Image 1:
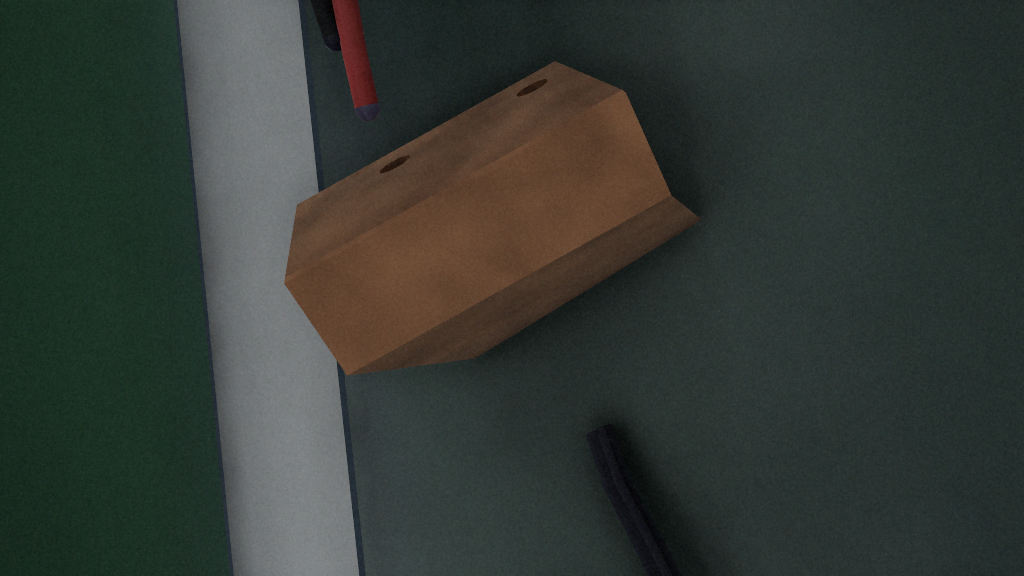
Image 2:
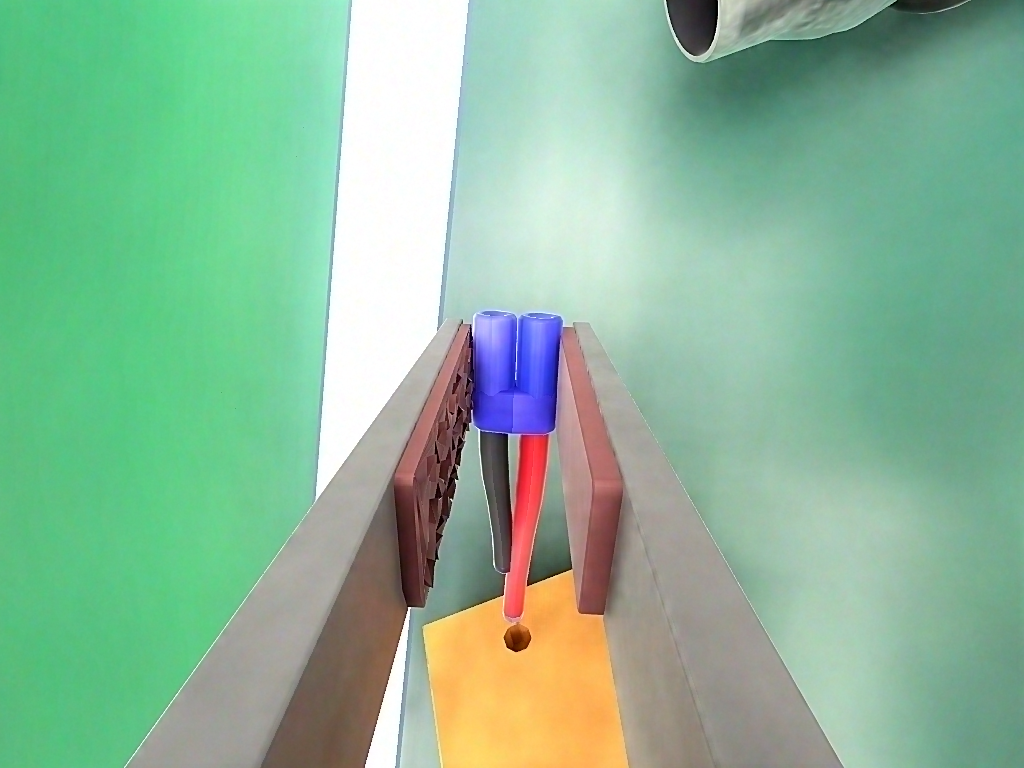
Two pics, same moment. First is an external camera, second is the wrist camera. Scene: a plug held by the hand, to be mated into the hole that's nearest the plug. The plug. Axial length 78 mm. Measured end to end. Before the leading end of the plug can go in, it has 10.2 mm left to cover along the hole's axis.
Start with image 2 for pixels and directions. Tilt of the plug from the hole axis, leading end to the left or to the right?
Left
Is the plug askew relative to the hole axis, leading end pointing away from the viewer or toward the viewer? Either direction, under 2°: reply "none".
Toward
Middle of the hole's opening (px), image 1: [394, 164]
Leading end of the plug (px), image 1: [370, 121]
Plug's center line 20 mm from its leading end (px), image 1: [344, 22]
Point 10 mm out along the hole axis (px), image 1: [370, 122]
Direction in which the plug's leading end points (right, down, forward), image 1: [0.25, 0.96, 0.15]
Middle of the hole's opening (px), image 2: [517, 637]
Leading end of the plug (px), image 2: [512, 619]
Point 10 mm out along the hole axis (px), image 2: [511, 619]
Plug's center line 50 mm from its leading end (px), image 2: [519, 442]
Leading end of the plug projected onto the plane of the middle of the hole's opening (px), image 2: [518, 638]
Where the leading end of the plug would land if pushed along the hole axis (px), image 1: [395, 163]
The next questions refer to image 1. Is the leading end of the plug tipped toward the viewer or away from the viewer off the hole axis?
Toward
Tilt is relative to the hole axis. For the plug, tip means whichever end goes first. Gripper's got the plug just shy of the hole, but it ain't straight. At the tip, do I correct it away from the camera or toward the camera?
Away
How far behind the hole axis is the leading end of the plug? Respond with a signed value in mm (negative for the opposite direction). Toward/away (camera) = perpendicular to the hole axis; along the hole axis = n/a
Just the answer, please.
-0.3
